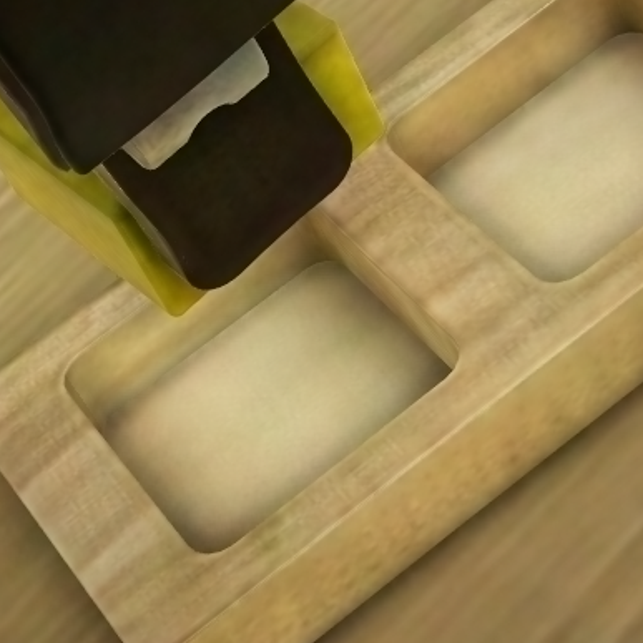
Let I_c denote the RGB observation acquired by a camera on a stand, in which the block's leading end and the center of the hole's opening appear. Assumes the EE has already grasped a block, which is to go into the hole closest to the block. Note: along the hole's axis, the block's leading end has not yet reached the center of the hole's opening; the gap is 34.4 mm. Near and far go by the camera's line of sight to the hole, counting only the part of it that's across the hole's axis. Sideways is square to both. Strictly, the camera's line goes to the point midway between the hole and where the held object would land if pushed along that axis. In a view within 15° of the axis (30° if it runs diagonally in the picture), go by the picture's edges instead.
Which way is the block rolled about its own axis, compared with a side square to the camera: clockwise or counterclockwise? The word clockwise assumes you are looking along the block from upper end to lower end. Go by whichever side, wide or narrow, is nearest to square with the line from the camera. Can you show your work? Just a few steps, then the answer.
Across its lower end, its midline runs from x=94, y=259 to x=301, y=76
Square to the camera, that would run from x=75, y=235 to x=323, y=97
So it's rolled about 18° counterclockwise
Answer: Counterclockwise
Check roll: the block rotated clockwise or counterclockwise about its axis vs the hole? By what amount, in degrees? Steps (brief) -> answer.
Across its lower end, its midline runs from x=94, y=259 to x=301, y=76
Matched to the hole, that would run from x=84, y=250 to x=312, y=84
So it's rolled about 8° counterclockwise
Answer: Counterclockwise, 8°
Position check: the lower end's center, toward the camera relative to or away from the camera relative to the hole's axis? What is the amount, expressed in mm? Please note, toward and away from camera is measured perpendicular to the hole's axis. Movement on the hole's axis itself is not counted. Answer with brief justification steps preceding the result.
Lower end at x=199, y=166, hole at x=254, y=366
Gap along the axis ≈ 34.4 mm
Pushed straight in, it lands at x=308, y=359
Its miss has a component of 20.9 px toward the camera
Scale that way ≈ 6.1 px/mm
Offset = 20.9 / 6.1 = 3.4 mm
Answer: Toward, 3.4 mm
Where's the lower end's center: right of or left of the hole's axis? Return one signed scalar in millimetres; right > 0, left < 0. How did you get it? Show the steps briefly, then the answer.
Lower end at x=199, y=166, hole at x=254, y=366
Gap along the axis ≈ 34.4 mm
Pushed straight in, it lands at x=308, y=359
Its miss has a component of 50.5 px right
Scale that way ≈ 8.47 px/mm
Offset = 50.5 / 8.47 = 6.0 mm
Answer: 6.0
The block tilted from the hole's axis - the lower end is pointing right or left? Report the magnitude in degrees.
0°
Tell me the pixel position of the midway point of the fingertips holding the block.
x=184, y=130
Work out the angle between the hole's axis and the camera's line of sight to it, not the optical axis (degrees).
44°
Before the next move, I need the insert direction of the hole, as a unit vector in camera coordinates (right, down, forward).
[0.36, 0.66, 0.66]
